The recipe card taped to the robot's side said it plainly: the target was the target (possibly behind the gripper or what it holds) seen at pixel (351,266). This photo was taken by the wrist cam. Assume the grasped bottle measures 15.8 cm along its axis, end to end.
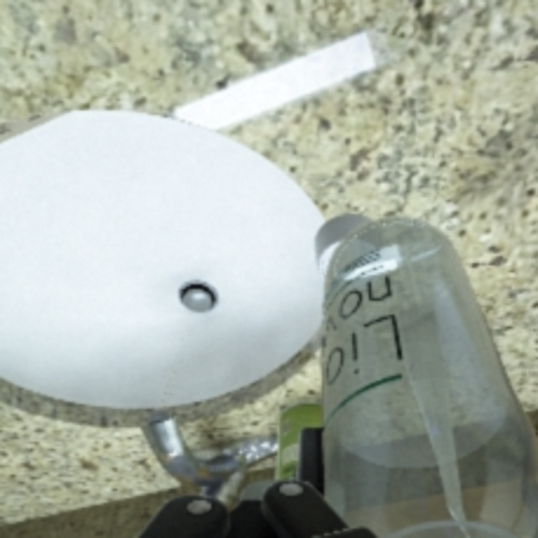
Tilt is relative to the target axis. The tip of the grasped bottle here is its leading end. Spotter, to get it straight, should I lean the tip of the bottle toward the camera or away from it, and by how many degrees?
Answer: Toward the camera, 6°
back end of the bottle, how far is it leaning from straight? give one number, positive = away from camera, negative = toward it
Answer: -6°
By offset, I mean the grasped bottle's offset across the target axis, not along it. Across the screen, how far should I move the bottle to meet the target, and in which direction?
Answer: 17.4 mm to the left
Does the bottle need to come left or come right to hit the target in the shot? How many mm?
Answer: Left, 17.4 mm
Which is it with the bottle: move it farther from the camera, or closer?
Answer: Move it farther from the camera, 19.7 mm.
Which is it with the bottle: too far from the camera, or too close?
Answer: Too close to the camera, 19.7 mm.
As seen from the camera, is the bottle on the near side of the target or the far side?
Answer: near
